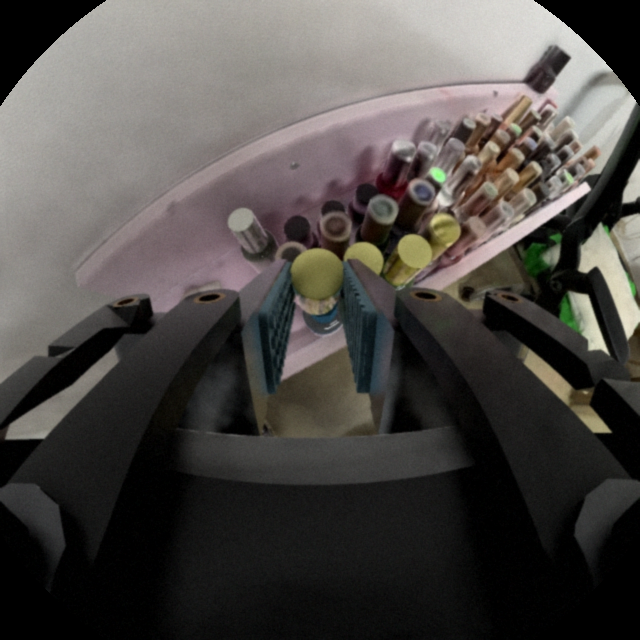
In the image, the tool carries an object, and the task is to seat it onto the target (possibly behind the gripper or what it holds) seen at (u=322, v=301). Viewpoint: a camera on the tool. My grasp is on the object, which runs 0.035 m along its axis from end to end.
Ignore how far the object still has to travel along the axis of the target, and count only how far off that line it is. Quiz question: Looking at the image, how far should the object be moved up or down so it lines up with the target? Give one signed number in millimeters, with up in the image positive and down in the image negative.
-3.4 mm
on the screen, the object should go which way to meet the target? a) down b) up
a
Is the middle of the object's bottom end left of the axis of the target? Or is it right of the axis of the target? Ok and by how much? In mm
left, 2.5 mm
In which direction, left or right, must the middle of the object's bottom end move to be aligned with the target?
right
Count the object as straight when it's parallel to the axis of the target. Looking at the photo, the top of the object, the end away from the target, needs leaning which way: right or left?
left
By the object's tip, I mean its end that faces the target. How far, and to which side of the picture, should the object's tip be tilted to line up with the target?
3.1° to the right
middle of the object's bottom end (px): (317, 294)
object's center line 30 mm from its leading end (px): (317, 276)
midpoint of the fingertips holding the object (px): (317, 287)
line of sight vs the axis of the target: 10.5°
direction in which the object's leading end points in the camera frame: [-0.02, 0.14, 0.99]
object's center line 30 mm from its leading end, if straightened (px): (313, 278)
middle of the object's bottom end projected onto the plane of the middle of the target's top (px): (317, 295)
